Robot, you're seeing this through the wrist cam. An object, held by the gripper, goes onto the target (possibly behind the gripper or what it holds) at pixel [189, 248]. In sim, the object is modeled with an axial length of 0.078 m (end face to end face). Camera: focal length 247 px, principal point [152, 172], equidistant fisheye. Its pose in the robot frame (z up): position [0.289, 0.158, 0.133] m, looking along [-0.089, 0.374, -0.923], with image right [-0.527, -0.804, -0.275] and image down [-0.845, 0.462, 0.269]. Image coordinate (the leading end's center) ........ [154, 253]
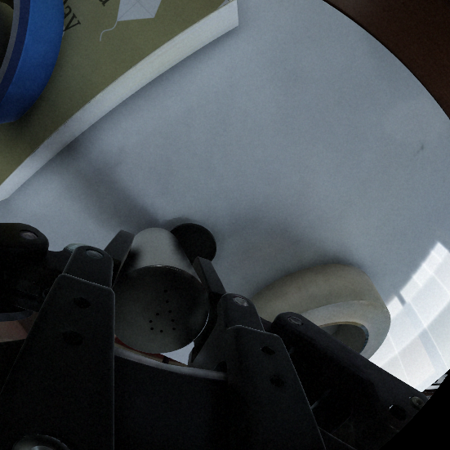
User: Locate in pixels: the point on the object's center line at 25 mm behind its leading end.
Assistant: [155, 265]
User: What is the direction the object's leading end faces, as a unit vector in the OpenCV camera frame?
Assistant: [0.00, 0.08, 1.00]
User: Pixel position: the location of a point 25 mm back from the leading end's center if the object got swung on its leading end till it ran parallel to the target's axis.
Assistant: [142, 279]
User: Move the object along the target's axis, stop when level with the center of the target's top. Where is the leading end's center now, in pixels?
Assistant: [158, 245]
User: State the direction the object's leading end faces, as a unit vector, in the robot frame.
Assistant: [-0.16, 0.41, -0.90]
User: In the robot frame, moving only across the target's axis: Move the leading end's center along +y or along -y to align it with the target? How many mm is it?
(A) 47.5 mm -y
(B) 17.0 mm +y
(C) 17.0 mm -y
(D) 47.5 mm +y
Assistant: C
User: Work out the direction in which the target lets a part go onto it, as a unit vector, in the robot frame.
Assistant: [0.00, 0.00, -1.00]
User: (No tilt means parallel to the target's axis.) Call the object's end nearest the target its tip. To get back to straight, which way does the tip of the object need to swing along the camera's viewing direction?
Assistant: Toward the camera
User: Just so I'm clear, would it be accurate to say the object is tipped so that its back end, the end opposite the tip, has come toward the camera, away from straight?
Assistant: Yes
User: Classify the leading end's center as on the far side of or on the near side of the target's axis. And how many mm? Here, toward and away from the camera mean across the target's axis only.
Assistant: 6.0 mm to the far side
